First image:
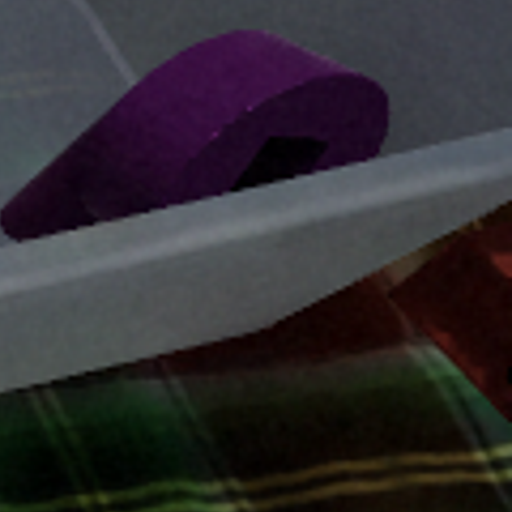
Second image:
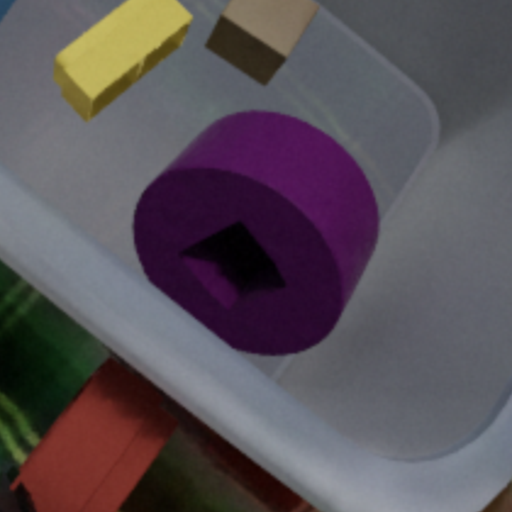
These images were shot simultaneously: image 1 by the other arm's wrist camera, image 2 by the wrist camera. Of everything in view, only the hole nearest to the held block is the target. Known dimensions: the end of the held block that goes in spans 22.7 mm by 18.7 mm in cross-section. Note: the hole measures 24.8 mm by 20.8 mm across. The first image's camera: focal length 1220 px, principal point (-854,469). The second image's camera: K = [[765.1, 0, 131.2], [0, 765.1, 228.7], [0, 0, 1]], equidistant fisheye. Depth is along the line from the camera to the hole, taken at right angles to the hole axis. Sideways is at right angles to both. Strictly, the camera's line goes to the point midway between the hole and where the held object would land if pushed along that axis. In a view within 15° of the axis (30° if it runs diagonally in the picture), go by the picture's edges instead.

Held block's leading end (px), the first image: (460,254)
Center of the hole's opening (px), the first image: (270,180)
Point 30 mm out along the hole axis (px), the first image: (367,236)
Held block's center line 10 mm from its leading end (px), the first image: (493,287)
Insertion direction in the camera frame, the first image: [-0.14, -0.65, 0.75]
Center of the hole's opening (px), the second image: (232,268)
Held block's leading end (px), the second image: (136,393)
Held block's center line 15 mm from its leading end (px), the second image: (93,451)
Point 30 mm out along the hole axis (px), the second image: (175,345)
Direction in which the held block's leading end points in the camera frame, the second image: [0.58, -0.72, 0.38]
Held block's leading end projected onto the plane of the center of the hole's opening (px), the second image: (244,250)
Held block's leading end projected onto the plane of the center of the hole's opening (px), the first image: (279,155)
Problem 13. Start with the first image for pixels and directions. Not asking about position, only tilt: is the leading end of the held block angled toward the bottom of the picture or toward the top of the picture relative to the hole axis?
Up
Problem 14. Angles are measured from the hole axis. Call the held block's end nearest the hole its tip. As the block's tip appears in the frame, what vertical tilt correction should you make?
Tip tilted down
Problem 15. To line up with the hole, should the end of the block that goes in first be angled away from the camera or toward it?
away
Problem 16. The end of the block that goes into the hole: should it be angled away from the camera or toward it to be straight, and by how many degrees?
Away from the camera, 12.9°
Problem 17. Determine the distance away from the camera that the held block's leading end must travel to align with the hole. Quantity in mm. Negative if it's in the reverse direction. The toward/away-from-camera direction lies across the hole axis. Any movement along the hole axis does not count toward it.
5.2
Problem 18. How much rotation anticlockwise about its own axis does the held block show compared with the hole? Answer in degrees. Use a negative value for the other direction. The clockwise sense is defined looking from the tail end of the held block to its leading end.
15.3
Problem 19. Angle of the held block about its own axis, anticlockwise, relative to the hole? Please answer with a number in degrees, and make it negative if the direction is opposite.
15.3
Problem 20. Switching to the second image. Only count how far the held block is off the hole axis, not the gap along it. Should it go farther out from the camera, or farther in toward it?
Farther out from the camera, 7.8 mm.
